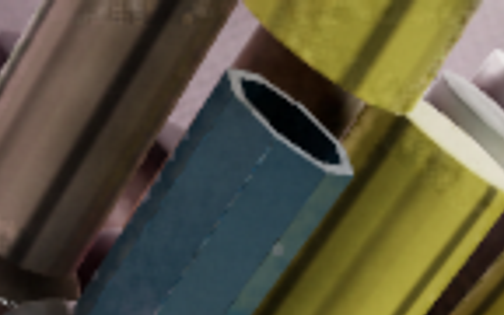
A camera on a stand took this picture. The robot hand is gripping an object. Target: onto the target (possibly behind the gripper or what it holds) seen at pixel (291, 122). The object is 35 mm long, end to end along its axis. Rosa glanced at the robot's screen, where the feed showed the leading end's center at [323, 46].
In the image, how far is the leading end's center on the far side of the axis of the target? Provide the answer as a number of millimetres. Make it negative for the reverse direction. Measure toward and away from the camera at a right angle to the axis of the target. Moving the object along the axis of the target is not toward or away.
-3
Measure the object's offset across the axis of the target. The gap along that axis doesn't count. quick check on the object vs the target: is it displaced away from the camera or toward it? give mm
toward the camera, 3 mm
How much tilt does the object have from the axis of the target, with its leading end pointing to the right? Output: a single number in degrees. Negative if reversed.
3
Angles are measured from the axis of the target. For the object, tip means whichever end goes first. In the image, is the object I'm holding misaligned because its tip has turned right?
Yes
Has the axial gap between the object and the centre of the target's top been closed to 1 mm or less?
No
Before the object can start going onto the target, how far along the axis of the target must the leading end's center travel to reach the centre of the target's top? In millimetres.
8 mm
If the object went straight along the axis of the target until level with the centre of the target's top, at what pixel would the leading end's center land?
[274, 117]
